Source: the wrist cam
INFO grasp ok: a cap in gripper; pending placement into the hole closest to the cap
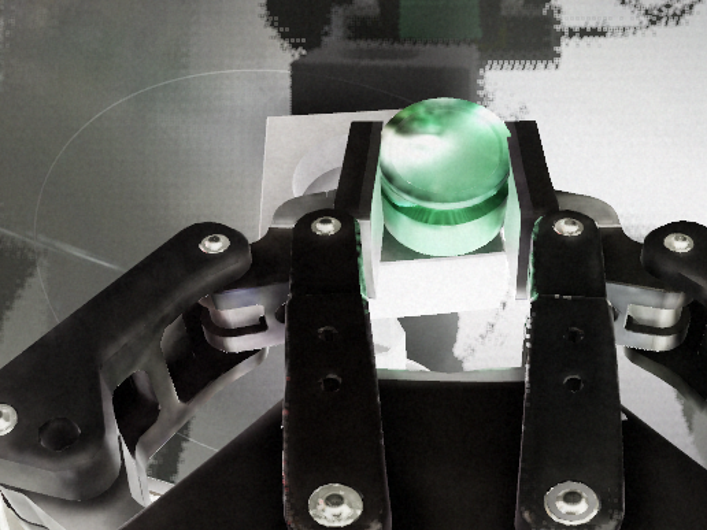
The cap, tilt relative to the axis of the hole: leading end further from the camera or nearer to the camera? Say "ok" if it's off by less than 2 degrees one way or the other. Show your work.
If it were straight, the cap would be seen about 39° from end-on
It's seen about 36° from end-on
Its back end leans 39 - 36 = 3° nearer to the camera, so its leading end points further from the camera
So: further
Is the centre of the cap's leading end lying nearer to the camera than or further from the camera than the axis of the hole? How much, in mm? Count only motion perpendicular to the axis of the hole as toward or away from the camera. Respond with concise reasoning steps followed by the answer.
Leading end at (444, 201), hole at (356, 179)
Gap along the axis ≈ 4.5 mm
Pushed straight in, it lands at (443, 212)
Its miss has a component of 36.5 px nearer to the camera
Scale that way ≈ 3.18 px/mm
Offset = 36.5 / 3.18 = 11.5 mm
So: 11.5 mm nearer
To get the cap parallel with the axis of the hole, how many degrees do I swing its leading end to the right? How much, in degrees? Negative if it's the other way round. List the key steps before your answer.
Leading end at (444, 201)
10 mm back along its center line: (444, 175)
If it were straight, that would be at (445, 173)
The difference has a component of 1.1 px to the left
At about 4.49 px/mm, that's 1.1 / 4.49 = 0.2 mm
Its back end leans asin(0.2 / 10) = 1° that way, so its leading end points to the right
So: -1
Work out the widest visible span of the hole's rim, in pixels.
128
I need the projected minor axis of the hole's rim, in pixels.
96
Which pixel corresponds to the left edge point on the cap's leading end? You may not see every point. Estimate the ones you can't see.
(378, 204)
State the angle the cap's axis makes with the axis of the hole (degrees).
3
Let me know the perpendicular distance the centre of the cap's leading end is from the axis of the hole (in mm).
23.8
